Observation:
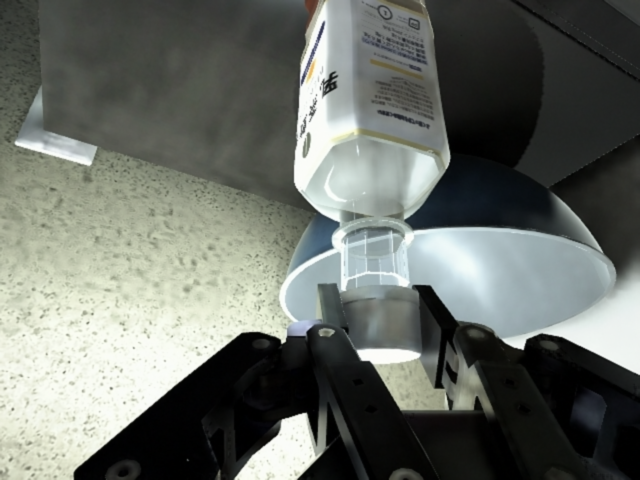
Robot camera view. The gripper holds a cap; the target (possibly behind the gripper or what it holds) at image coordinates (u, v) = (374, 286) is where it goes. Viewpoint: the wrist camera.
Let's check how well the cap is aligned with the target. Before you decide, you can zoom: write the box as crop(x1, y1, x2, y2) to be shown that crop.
crop(320, 250, 450, 380)
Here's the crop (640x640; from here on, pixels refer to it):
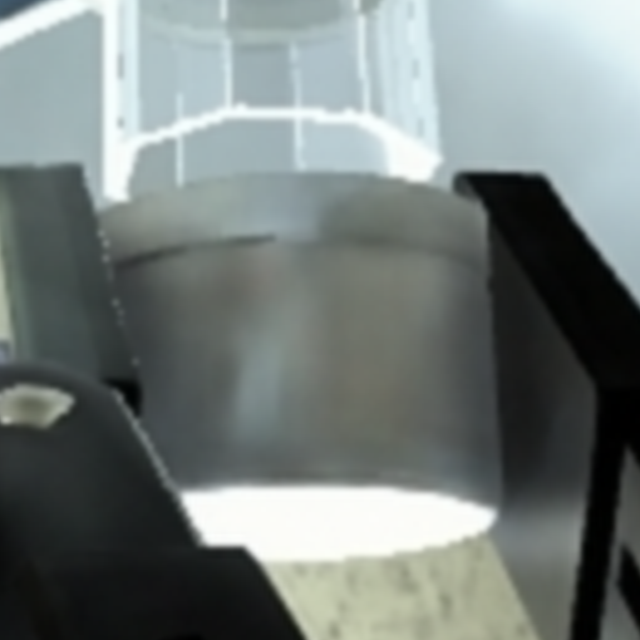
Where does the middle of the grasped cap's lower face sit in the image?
(275, 237)
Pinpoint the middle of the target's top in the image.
(267, 177)
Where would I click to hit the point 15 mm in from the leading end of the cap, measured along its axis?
(287, 435)
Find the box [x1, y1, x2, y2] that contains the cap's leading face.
[68, 169, 488, 296]
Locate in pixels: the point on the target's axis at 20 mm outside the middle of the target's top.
(278, 429)
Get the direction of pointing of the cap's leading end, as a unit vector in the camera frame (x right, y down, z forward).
[0.00, -0.90, 0.43]
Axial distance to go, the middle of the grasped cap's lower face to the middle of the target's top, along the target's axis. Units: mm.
5.7 mm
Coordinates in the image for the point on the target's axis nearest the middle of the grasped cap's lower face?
(270, 247)
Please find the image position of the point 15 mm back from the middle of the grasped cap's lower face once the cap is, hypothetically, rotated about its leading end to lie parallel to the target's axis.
(284, 431)
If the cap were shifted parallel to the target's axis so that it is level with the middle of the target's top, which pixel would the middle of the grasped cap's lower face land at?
(272, 168)
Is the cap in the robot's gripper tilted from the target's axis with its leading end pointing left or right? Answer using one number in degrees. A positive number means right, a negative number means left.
-1
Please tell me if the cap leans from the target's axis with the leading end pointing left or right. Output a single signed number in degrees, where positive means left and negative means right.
+1
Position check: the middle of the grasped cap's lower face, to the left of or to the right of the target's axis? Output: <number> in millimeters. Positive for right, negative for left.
+0.4
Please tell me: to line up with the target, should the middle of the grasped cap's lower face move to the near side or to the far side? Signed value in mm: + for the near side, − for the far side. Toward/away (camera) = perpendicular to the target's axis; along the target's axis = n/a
-1.9
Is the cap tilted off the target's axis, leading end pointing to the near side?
yes
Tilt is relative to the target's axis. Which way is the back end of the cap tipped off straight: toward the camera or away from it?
The back end is tipped away from the camera.
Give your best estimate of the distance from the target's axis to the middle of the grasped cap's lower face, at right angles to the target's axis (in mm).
1.9 mm
